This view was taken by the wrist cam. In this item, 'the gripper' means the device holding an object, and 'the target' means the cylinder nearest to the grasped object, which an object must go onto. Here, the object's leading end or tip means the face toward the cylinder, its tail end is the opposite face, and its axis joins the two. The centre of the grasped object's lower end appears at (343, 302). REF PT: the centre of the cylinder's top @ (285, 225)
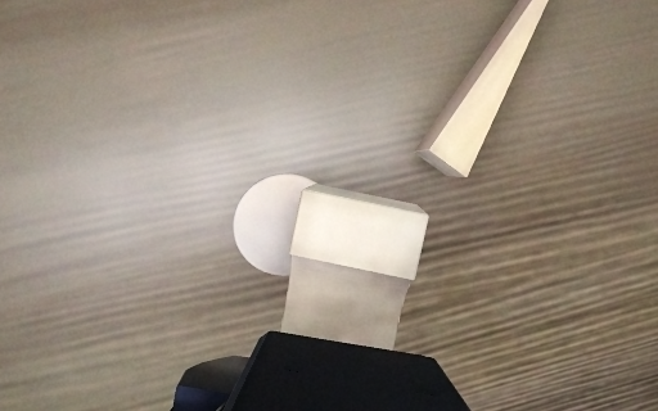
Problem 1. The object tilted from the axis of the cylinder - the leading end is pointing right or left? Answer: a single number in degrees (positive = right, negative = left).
+7
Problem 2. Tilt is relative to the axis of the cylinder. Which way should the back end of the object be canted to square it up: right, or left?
It should be canted right.
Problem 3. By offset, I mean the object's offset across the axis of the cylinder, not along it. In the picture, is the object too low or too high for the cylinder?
It's too low in the picture.
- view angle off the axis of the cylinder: 6 degrees
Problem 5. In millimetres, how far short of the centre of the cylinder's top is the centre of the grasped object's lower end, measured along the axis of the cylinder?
Unclear when looking along the axis: probably 1 to 18 mm. A look from the side would help.
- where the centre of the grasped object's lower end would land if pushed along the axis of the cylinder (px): (341, 298)
